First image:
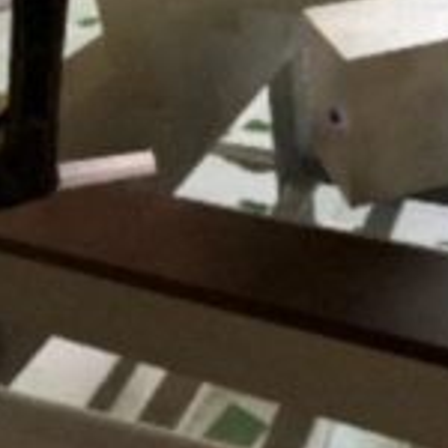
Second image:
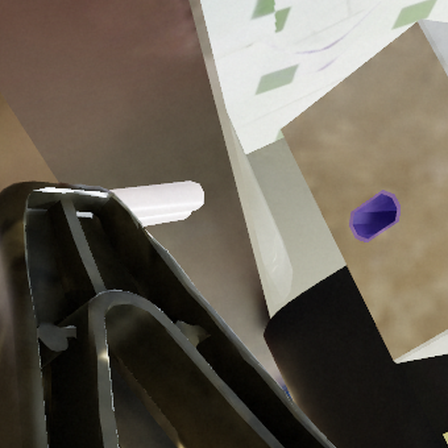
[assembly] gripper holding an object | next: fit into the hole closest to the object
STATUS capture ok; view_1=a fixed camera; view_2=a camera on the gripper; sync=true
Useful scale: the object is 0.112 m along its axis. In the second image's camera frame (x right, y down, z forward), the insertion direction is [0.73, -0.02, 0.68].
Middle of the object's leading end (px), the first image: (153, 161)
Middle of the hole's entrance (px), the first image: (336, 120)
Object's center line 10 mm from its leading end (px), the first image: (101, 170)
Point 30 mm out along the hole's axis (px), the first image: (192, 153)
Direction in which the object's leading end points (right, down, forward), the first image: [0.95, -0.14, 0.28]
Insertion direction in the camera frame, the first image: [0.95, -0.21, 0.24]
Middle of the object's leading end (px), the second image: (187, 200)
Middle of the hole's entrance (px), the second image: (374, 216)
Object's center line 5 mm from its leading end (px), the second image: (157, 204)
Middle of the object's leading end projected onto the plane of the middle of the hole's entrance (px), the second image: (384, 194)
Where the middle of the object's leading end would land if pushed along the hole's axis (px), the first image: (331, 121)
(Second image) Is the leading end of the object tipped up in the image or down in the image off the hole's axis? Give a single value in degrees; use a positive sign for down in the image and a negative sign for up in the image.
-4.1
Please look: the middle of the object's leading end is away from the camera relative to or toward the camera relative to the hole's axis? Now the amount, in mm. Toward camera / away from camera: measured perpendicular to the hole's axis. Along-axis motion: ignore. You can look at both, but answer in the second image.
Toward, 1.6 mm
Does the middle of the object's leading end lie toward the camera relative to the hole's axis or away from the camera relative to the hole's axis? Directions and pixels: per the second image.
Toward
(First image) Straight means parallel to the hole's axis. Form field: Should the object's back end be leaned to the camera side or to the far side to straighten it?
The back end should be leaned 2.6° to the far side.
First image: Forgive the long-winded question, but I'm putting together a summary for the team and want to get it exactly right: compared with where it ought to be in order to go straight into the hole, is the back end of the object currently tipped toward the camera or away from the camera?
Toward
